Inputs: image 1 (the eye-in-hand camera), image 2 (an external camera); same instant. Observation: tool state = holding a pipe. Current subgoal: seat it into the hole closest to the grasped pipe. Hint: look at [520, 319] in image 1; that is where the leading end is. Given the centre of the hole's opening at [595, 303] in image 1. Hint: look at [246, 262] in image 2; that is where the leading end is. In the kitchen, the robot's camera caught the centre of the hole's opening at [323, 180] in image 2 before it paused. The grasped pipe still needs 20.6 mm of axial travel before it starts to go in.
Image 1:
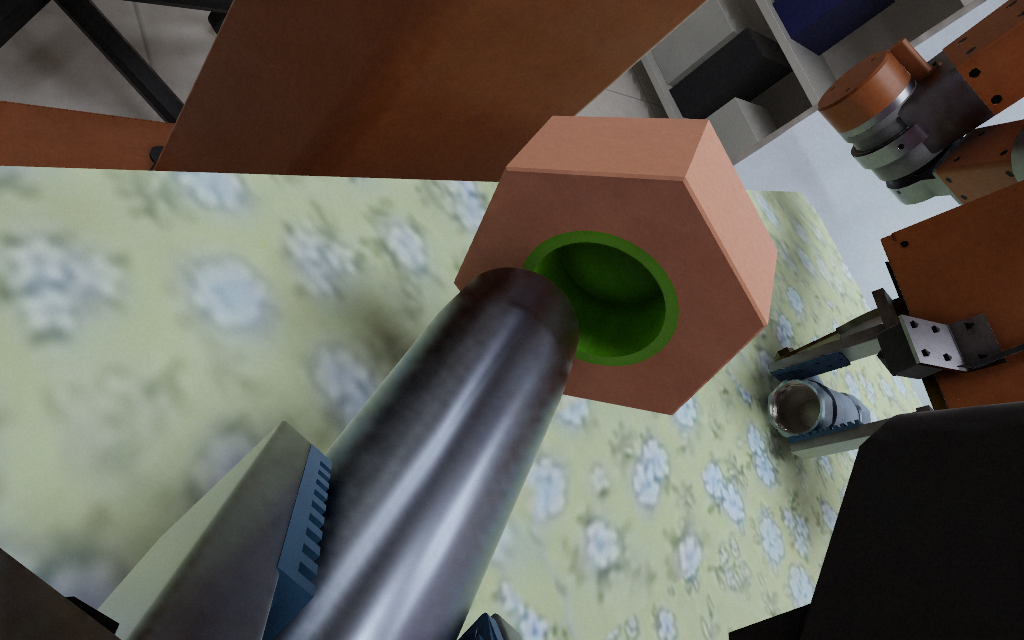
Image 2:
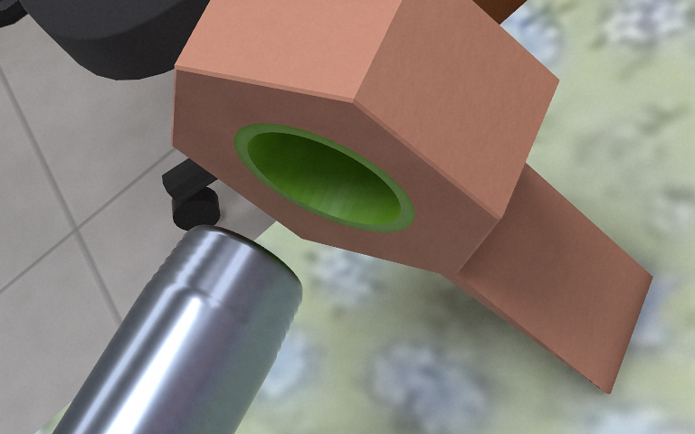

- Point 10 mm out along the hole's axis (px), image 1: [584, 325]
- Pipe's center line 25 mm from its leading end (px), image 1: [481, 383]
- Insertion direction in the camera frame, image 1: [0.37, -0.59, 0.72]
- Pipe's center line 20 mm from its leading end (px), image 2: [201, 338]
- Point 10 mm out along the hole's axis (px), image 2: [304, 219]
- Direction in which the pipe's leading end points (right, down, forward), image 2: [0.45, -0.80, 0.40]
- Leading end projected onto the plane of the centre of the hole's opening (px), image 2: [285, 184]
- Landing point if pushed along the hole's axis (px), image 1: [549, 272]
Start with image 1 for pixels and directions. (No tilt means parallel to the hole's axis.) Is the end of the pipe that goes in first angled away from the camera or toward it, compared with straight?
away
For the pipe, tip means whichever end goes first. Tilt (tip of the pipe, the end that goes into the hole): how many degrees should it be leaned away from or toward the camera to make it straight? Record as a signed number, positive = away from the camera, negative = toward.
-5°
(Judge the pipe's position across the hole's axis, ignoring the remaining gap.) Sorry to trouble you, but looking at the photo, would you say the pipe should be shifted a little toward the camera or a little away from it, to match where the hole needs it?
away
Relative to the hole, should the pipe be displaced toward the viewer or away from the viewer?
Away from the viewer
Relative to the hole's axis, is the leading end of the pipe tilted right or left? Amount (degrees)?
1° left
